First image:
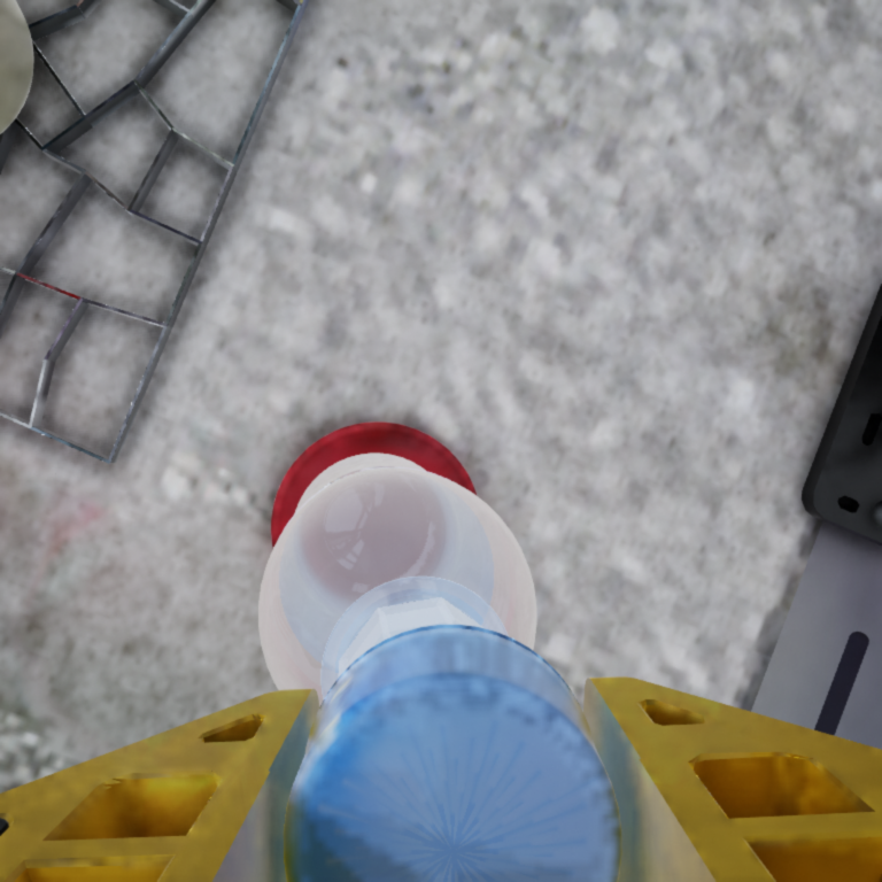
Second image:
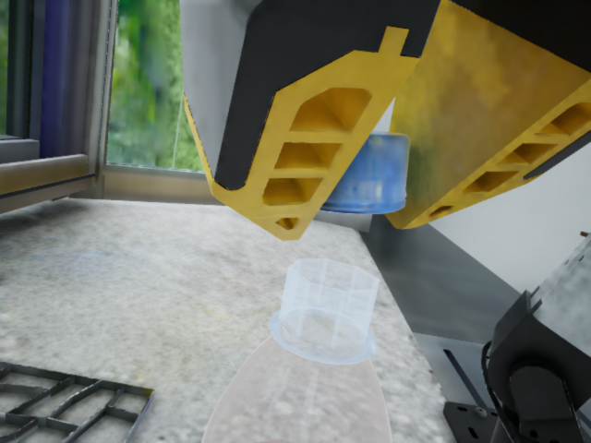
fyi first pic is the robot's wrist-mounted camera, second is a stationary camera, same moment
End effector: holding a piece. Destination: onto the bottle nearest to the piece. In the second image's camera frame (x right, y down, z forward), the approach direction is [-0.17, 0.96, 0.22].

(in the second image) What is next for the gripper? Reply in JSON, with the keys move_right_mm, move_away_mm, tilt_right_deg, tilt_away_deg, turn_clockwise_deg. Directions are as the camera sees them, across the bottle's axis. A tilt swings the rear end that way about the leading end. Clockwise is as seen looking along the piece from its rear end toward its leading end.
{"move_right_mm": 1.1, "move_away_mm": -1.5, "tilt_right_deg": 6, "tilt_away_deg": 3, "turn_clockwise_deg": 0}
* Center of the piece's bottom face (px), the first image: [450, 763]
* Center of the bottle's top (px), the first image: [431, 714]
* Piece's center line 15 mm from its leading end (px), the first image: [452, 829]
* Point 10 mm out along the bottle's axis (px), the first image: [440, 742]
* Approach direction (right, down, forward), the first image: [-0.12, -0.01, 0.99]
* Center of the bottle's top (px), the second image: [334, 274]
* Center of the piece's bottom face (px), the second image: [345, 201]
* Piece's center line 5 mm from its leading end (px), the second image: [346, 183]
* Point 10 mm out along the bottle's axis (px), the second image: [341, 240]
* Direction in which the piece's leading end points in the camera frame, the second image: [-0.05, 0.97, 0.25]
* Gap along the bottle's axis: 0.021 m
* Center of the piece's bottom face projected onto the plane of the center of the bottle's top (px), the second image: [331, 271]
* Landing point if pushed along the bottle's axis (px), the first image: [430, 701]

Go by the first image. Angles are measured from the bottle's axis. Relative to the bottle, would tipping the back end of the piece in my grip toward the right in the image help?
Yes
